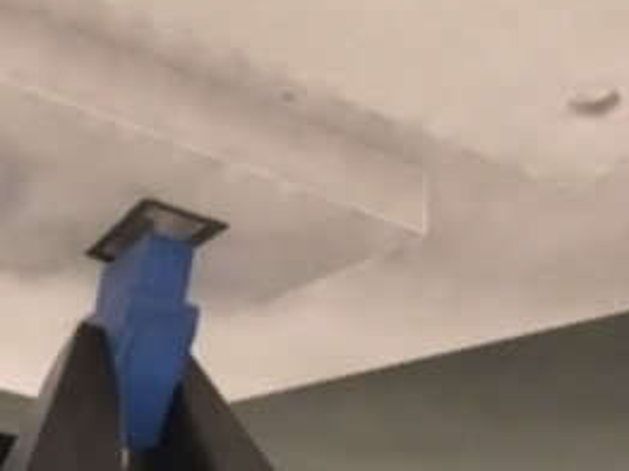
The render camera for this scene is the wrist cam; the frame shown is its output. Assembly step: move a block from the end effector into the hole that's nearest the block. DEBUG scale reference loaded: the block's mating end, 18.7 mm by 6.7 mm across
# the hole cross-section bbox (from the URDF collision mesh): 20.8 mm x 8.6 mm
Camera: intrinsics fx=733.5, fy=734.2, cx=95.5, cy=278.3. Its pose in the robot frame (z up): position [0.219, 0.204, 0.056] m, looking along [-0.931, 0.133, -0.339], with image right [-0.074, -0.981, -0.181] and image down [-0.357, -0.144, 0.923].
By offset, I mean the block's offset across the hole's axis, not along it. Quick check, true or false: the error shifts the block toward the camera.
False

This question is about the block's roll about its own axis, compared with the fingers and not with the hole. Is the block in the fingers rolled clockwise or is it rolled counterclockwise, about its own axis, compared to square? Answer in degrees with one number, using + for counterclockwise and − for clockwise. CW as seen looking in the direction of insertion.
0

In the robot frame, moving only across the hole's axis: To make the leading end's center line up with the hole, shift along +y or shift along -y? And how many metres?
0.0005 m -y

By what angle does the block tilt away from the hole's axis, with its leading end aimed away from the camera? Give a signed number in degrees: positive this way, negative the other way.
0

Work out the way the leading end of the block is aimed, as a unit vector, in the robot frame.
[0.01, -0.01, -1.00]

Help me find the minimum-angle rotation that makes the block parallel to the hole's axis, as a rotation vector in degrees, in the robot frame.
[0, 0, 0]

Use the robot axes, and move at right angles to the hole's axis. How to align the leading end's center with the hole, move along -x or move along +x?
+x

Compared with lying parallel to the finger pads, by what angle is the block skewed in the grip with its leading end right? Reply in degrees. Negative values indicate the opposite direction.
0
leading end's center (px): [145, 257]
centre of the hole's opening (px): [149, 242]
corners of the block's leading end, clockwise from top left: [102, 268], [151, 230], [195, 245], [140, 280]
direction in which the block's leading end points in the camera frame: [0.19, -0.92, 0.33]
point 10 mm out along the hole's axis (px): [138, 309]
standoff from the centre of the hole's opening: 0.0007 m
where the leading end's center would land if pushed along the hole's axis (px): [146, 253]
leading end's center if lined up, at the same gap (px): [149, 246]
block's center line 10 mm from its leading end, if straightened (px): [134, 323]
